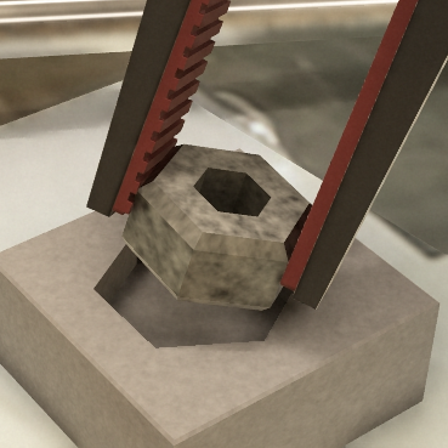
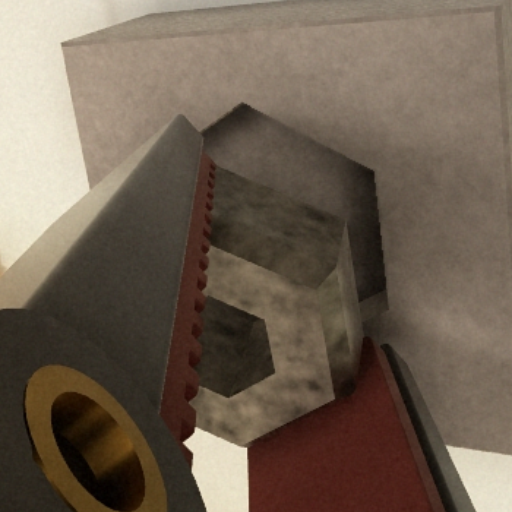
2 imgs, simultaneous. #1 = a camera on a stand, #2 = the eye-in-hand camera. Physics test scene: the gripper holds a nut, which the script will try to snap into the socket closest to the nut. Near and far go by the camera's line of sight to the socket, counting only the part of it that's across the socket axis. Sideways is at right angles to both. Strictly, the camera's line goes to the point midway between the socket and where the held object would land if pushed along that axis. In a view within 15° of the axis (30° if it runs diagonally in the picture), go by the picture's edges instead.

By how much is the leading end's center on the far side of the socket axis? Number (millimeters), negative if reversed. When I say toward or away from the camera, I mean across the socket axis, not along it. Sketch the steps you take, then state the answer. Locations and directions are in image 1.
Image 1: leading end at x=209, y=255, socket at x=198, y=282
Image 2: leading end at x=244, y=276, socket at x=261, y=236
Let g be the gap along the axis, d the offset away from image 1's camera, and s the offset to the right in image 1
s ≈ 1.9 mm
In image 1 it looks 5.1 mm out along the axis: 0.76 g + 0.66 d = 5.1
In image 2 it looks 5.4 mm out along the axis: 0.56 g - 0.82 d - 0.12 s = 5.4
Solving: g = 8.0 mm, d = -1.4 mm
So: -1.4

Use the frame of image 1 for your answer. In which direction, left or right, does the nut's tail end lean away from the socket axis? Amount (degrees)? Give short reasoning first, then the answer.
Leading end at x=209, y=255
10 mm back along its center line: x=224, y=215
If it were straight, that would be at x=211, y=214
The difference has a component of 12.4 px right
At about 5.43 px/mm, that's 12.4 / 5.43 = 2.3 mm
Its tail end leans asin(2.3 / 10) = 13° that way, so its leading end points left
So: 13 degrees right

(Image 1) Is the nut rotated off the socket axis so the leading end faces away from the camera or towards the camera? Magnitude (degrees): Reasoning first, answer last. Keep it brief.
Leading end at x=209, y=255
10 mm back along its center line: x=224, y=215
If it were straight, that would be at x=211, y=214
The difference has a component of 1.1 px away from the camera
At about 3.38 px/mm, that's 1.1 / 3.38 = 0.3 mm
Its tail end leans asin(0.3 / 10) = 2° that way, so its leading end points towards the camera
So: 2 degrees towards

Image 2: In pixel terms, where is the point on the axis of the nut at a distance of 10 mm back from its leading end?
x=227, y=319

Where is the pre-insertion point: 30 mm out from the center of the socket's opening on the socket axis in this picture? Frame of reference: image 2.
x=155, y=342

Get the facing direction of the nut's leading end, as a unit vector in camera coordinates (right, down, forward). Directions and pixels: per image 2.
[0.23, -0.39, 0.89]

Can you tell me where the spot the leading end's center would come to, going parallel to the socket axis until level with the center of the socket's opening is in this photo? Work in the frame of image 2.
x=266, y=251

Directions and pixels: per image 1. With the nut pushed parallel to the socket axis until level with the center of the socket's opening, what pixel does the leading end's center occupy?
x=207, y=287
